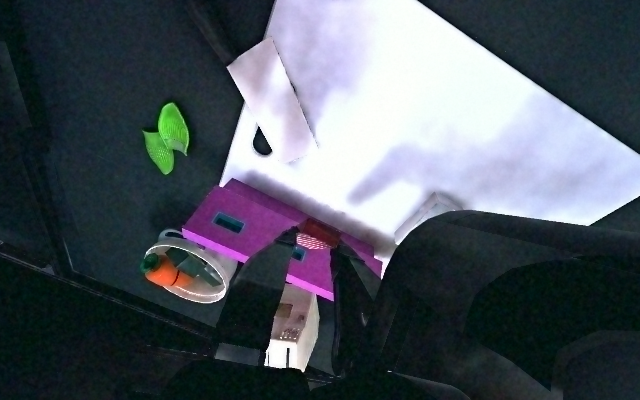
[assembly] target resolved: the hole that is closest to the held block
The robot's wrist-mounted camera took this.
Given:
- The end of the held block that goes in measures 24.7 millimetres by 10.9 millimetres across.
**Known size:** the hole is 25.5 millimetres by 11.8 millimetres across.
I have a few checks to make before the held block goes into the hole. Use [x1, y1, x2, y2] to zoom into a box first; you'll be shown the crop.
[260, 140, 400, 280]
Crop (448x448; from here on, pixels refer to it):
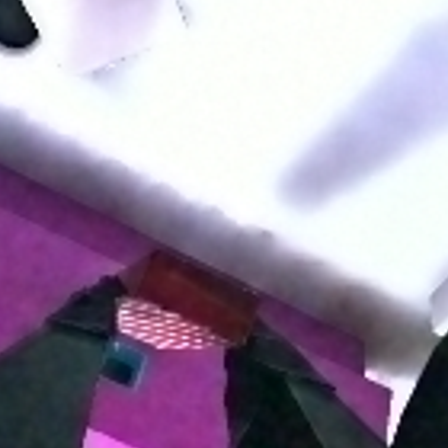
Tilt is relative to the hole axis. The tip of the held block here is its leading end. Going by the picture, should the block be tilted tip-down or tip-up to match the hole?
tip-down
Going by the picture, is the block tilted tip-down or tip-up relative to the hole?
tip-up
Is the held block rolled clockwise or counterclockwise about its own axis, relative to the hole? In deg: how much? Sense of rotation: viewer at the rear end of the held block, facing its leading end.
0°
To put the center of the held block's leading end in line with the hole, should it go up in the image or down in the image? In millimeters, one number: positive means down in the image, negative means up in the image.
7
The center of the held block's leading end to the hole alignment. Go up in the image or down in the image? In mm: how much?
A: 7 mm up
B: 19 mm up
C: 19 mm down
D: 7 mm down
D
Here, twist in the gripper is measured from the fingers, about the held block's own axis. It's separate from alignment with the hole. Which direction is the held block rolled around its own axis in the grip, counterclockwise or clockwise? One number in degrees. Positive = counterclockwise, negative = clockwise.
-9
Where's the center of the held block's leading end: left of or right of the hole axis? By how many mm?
Right, 4 mm
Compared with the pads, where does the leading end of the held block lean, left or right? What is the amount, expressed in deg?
Left, 1°
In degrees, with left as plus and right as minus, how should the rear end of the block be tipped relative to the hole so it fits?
-5°
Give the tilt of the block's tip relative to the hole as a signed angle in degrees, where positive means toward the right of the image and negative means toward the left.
+5°
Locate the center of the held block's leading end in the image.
[132, 315]
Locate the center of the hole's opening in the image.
[100, 355]
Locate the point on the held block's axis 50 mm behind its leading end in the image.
[171, 305]
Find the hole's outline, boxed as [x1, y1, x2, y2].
[55, 321, 144, 389]
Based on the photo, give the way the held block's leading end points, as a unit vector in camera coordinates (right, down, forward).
[-0.26, 0.20, 0.95]
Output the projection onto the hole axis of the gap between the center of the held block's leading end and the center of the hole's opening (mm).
17 mm
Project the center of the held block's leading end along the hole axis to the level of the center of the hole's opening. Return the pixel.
[116, 336]
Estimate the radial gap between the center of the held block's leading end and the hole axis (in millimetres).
8 mm
